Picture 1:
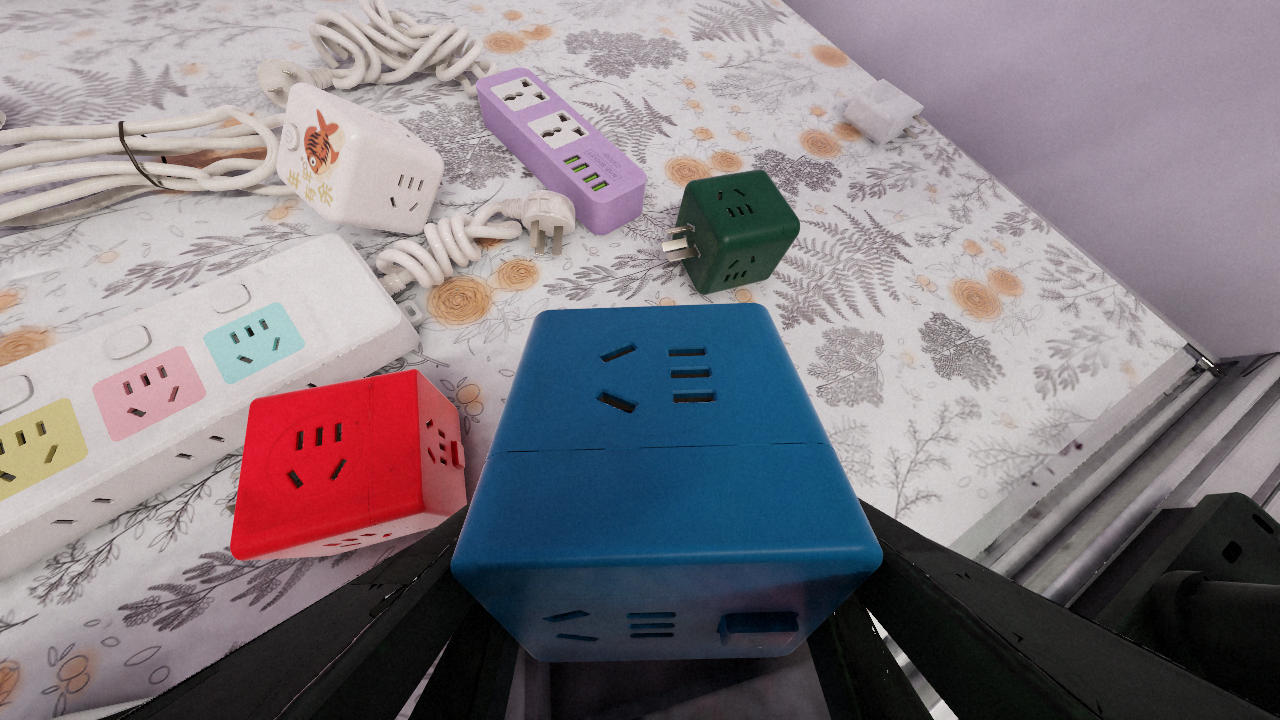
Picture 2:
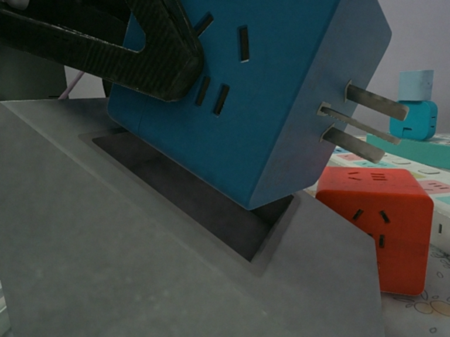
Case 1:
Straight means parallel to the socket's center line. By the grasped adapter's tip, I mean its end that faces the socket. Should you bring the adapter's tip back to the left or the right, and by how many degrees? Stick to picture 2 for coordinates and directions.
The left, 8°
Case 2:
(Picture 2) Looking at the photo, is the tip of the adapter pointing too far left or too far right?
It's pointing too far right.
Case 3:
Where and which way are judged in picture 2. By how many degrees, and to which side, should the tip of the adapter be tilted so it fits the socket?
8° to the left
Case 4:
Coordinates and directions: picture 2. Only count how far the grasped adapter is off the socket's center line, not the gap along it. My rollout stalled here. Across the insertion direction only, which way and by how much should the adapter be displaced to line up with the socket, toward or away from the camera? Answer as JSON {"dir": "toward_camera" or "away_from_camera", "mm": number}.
{"dir": "away_from_camera", "mm": 4}
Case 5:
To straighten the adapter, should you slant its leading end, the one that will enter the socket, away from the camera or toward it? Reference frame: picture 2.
away
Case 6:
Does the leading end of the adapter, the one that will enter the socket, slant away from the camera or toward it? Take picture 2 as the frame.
toward
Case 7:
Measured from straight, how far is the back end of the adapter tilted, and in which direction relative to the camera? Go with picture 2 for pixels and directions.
4°, away from the camera
